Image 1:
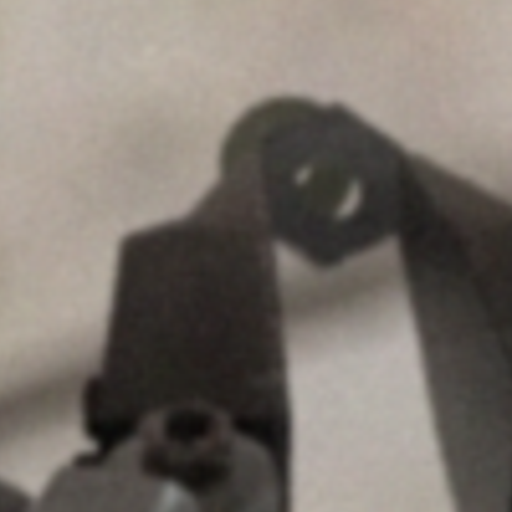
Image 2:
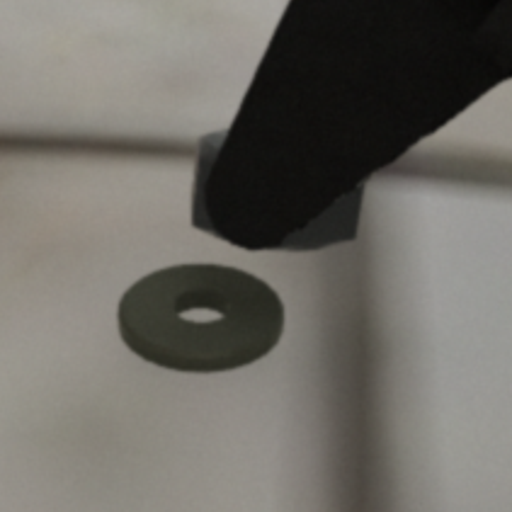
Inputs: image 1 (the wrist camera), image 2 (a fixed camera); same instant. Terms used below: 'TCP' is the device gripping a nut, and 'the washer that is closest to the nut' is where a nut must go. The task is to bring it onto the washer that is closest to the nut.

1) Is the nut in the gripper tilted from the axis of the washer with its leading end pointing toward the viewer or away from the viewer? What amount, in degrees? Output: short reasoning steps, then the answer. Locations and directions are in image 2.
If it were straight, the nut would be seen about 60° from end-on
It's seen about 73° from end-on
Its rear end leans 73 - 60 = 13° away from the viewer, so its leading end points toward the viewer
Final answer: toward, 13°
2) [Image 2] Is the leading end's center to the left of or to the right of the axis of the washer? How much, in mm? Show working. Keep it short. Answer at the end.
Leading end at (269, 227), washer at (201, 305)
Gap along the axis ≈ 6.9 mm
Pushed straight on, it lands at (265, 288)
Its miss has a component of 62.7 px to the right
Scale that way ≈ 10.35 px/mm
Offset = 62.7 / 10.35 = 6.1 mm
Final answer: right, 6.1 mm
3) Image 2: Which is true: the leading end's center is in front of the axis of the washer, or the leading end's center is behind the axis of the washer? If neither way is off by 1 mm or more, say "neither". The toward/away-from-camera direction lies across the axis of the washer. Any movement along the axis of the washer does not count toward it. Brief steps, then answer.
Image 2: leading end at (269, 227), washer at (201, 305)
Image 1: leading end at (326, 193), washer at (286, 163)
Let g be the gap along the axis, d the offset away from image 2's camera, and s the offset to the right in image 2
s ≈ 6.1 mm
In image 2 it looks 7.6 mm out along the axis: 0.83 g + 0.56 d - 0.02 s = 7.6
In image 1 it looks 0.0 mm across the axis (down is positive): -0.86 d + 0.51 s = 0.0
Solving: g = 6.9 mm, d = 3.6 mm
Final answer: behind
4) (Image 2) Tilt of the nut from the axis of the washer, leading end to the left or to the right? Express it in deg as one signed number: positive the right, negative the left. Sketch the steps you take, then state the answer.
Leading end at (269, 227)
10 mm back along its center line: (283, 124)
If it were straight, that would be at (277, 131)
The difference has a component of 6.3 px to the right
At about 11.05 px/mm, that's 6.3 / 11.05 = 0.6 mm
Its rear end leans asin(0.6 / 10) = 3° that way, so its leading end points to the left
Final answer: -3
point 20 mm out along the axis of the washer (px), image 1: (250, 138)
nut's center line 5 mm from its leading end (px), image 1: (330, 187)
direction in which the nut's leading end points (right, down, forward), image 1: [0.01, 0.05, 1.00]
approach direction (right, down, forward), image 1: [0.24, 0.02, 0.97]
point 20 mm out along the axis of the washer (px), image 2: (209, 113)
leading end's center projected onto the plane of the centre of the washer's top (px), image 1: (334, 200)
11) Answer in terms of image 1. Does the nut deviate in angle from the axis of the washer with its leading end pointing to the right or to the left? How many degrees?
left, 13°
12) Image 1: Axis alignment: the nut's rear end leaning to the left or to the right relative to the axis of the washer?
right
